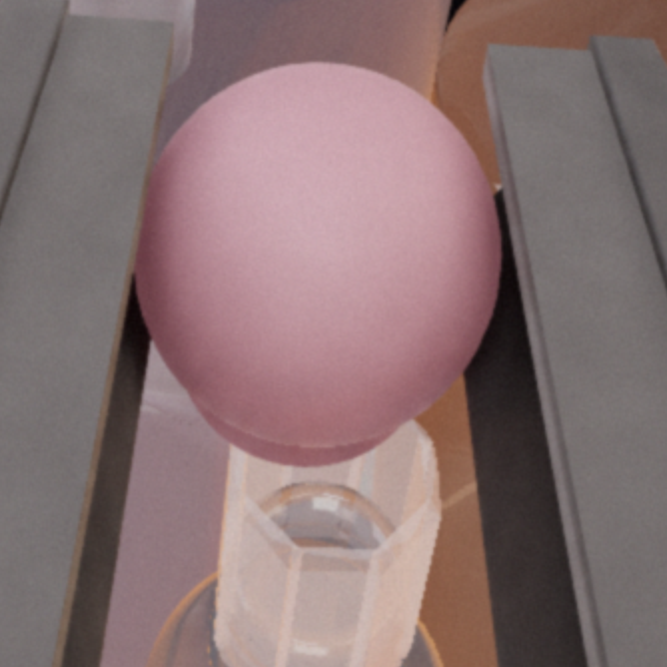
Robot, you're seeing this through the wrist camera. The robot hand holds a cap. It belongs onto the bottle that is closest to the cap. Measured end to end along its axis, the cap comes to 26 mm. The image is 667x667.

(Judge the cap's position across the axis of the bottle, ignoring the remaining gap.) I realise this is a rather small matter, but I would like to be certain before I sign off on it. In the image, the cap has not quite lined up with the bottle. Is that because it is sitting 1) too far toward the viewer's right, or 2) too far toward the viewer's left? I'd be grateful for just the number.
2

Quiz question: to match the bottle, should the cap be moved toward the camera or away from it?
Away from it

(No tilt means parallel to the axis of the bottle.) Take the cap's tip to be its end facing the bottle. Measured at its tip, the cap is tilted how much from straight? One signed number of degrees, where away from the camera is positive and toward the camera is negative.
+13°
